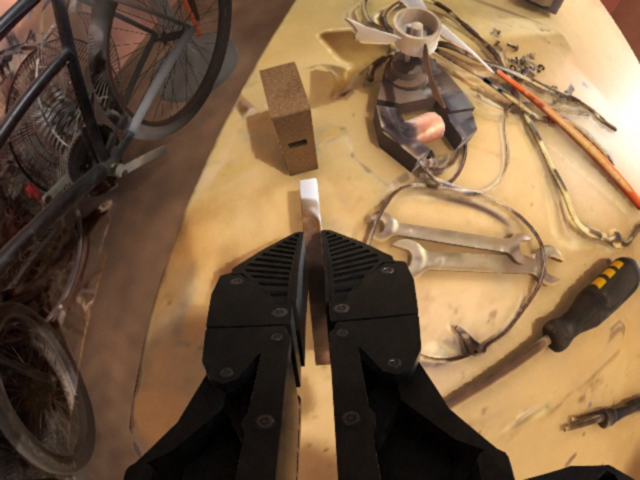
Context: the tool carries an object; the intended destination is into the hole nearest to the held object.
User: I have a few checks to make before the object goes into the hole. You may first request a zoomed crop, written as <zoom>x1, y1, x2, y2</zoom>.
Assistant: <zoom>220, 70, 380, 230</zoom>
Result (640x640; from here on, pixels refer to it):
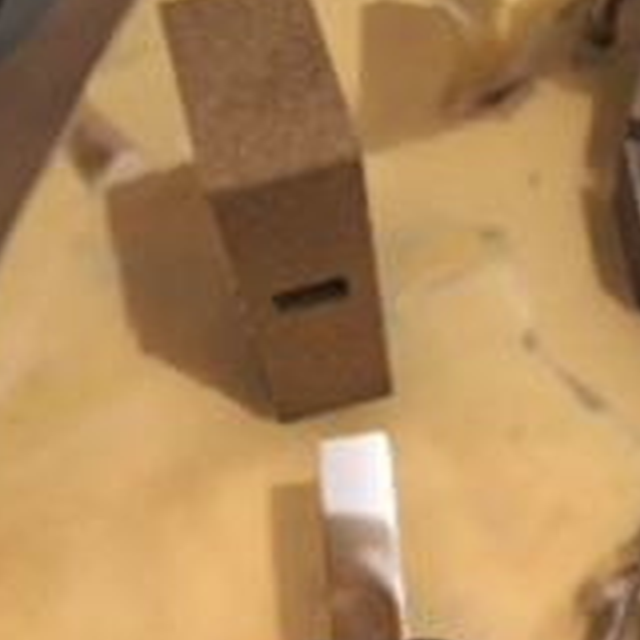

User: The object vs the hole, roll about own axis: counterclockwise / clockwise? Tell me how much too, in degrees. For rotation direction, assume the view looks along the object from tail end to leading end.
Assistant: Counterclockwise, 7 degrees

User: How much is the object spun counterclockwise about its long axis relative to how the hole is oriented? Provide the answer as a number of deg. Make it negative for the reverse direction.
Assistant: 7
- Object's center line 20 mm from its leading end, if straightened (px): (390, 576)
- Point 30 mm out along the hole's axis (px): (365, 488)

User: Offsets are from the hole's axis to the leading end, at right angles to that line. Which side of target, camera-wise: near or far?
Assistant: Far.

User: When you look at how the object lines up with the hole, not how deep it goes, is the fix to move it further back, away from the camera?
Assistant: No
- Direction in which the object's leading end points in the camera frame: [-0.09, -0.97, 0.24]
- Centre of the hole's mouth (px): (310, 296)
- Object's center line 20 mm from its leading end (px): (365, 581)

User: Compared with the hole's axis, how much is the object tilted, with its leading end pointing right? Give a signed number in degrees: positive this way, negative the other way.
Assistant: 10
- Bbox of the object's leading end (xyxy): [315, 430, 389, 454]
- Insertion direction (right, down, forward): [-0.26, -0.93, 0.25]
